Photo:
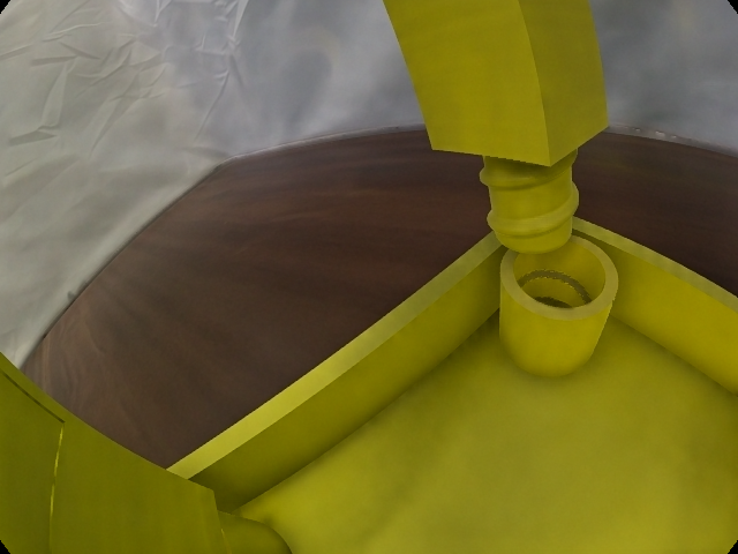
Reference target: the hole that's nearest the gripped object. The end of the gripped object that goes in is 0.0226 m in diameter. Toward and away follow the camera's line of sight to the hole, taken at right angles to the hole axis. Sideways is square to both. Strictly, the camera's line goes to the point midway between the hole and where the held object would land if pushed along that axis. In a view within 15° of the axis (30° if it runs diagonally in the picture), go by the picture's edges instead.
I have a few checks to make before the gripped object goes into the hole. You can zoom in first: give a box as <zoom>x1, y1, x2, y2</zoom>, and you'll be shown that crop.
<zoom>328, 0, 738, 410</zoom>
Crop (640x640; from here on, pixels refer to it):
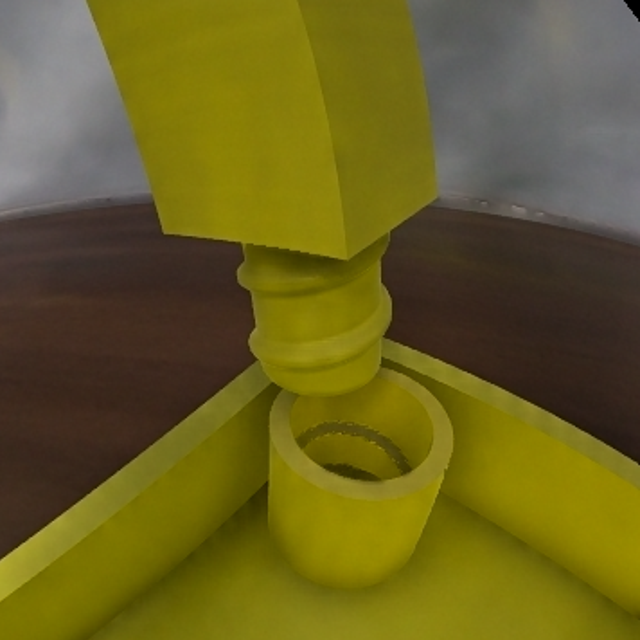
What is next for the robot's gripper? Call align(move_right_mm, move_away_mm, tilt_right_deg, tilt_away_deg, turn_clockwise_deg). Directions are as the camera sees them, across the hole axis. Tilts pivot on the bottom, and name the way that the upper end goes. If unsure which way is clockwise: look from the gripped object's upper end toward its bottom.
align(8.0, -5.9, 4, -3, 0)
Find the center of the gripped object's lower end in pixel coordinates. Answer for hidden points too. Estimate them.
[321, 360]
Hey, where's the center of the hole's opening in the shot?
[362, 422]
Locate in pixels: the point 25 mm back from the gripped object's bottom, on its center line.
[306, 211]
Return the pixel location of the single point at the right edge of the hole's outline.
[434, 432]
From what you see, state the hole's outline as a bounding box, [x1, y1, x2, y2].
[289, 374, 433, 481]
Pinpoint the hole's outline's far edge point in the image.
[364, 375]
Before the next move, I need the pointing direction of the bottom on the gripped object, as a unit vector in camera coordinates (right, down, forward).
[0.33, 0.76, 0.56]
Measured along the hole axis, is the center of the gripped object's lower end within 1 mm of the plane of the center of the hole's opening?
no
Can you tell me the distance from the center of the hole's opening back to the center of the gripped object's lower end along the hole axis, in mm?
7.0
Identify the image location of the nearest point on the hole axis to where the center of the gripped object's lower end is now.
[367, 388]
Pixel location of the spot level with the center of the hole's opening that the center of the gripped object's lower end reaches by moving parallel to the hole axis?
[319, 393]
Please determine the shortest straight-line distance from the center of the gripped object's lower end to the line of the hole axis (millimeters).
10.0
